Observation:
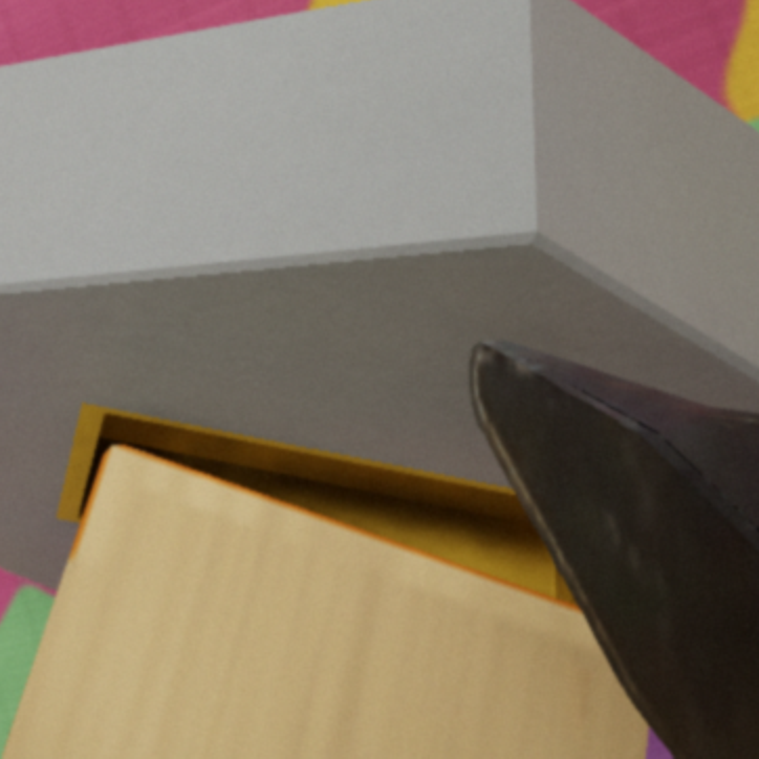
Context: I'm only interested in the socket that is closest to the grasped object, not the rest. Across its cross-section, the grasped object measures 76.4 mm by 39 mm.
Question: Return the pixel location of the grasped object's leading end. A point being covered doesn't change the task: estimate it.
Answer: (341, 572)
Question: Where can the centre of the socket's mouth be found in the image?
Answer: (344, 521)
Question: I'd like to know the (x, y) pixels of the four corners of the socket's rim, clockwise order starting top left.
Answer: (104, 412), (665, 525), (556, 617), (77, 518)
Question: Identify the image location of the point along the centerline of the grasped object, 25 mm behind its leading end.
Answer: (301, 741)
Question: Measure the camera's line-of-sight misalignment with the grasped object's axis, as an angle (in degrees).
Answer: 71°
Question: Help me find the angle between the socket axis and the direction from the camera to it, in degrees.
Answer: 67°
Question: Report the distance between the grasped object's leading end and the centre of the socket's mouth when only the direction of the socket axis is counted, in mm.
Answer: 8.3 mm
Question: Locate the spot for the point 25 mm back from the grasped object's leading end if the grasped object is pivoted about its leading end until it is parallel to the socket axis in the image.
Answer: (331, 747)
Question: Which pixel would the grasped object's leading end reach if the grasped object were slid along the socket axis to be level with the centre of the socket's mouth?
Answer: (344, 519)
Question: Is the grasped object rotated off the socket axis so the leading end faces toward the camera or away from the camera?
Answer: Toward
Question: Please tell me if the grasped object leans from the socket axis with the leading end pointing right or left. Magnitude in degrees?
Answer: Right, 9°
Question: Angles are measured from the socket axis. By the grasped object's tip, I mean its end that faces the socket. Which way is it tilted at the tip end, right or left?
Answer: right
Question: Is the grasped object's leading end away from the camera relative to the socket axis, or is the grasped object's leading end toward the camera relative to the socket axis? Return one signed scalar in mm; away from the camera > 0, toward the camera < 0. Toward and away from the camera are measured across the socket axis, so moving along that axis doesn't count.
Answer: -0.7
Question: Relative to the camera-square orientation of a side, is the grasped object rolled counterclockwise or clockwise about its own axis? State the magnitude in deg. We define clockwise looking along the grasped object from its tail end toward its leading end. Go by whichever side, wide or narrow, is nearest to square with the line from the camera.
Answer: Clockwise, 10°
